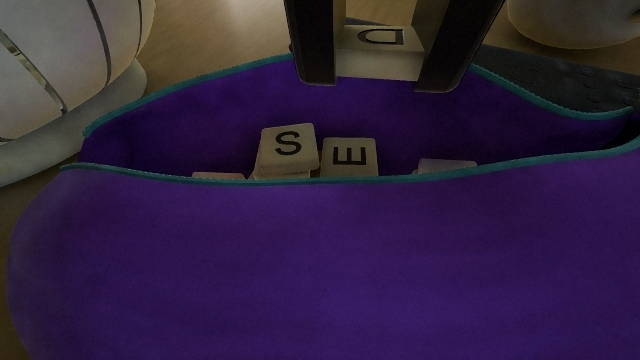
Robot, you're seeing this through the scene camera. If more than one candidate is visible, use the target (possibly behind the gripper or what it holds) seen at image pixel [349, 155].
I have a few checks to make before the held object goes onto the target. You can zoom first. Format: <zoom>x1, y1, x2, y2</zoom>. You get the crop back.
<zoom>240, 0, 470, 230</zoom>
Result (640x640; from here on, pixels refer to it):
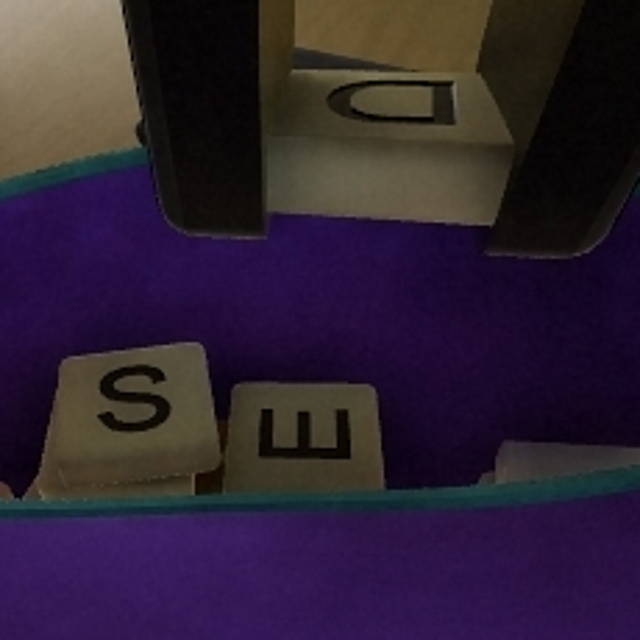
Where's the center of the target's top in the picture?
(303, 433)
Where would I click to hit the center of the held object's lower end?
(378, 172)
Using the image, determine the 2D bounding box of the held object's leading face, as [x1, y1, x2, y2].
[231, 129, 520, 231]
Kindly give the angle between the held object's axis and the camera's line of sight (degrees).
72 degrees
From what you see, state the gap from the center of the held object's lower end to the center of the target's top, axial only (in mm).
34.0 mm
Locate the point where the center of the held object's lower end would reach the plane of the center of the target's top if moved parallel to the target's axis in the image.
(338, 457)
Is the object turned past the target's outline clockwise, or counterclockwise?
clockwise
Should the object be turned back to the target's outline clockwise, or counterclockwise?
counterclockwise
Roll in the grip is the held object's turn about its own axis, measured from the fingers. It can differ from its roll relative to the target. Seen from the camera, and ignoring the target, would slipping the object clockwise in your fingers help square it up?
No
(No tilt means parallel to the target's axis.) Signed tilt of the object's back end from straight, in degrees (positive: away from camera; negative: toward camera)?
+9°
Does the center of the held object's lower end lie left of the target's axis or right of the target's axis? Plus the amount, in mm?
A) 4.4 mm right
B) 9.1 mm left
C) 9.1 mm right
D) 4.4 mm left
A
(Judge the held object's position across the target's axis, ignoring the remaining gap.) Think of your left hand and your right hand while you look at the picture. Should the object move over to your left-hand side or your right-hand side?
It should move over to the left-hand side.
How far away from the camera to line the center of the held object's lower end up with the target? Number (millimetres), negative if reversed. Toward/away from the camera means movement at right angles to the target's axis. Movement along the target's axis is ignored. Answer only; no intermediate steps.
3.3
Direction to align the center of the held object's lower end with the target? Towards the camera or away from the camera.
Away
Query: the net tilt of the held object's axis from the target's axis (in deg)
9 degrees
